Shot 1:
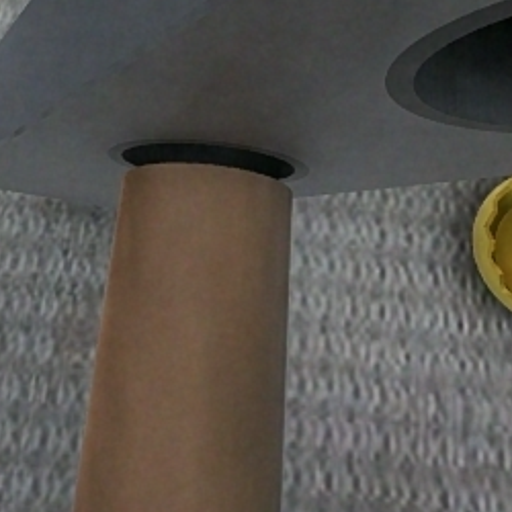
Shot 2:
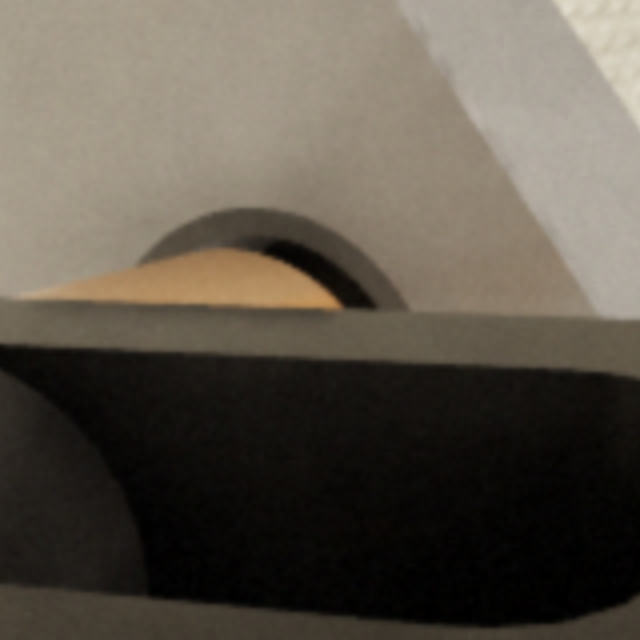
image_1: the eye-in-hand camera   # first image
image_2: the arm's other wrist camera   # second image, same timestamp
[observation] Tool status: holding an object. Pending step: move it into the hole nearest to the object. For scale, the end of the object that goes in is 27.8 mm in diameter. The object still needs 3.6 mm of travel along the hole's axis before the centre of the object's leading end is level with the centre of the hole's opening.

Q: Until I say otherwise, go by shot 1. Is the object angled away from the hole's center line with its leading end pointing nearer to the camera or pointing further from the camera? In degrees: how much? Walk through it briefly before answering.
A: If it were straight, the object would be seen about 80° from end-on
It's seen about 76° from end-on
Its rear end leans 80 - 76 = 4° nearer to the camera, so its leading end points further from the camera
So: Further, 4°
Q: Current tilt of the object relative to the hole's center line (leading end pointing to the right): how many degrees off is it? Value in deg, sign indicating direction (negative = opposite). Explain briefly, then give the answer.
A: Leading end at (206,187)
30 mm back along its center line: (188,387)
If it were straight, that would be at (189,385)
The difference has a component of 0.8 px to the left
At about 6.8 px/mm, that's 0.8 / 6.8 = 0.1 mm
Its rear end leans asin(0.1 / 30) = 0° that way
So: 0
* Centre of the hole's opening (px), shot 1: (207,165)
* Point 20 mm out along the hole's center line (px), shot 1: (196,290)
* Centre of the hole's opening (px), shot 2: (258,406)
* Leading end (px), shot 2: (234,416)
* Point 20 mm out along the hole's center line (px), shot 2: (118,447)
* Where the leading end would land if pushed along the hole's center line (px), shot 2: (258,409)
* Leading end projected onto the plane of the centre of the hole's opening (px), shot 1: (208,165)
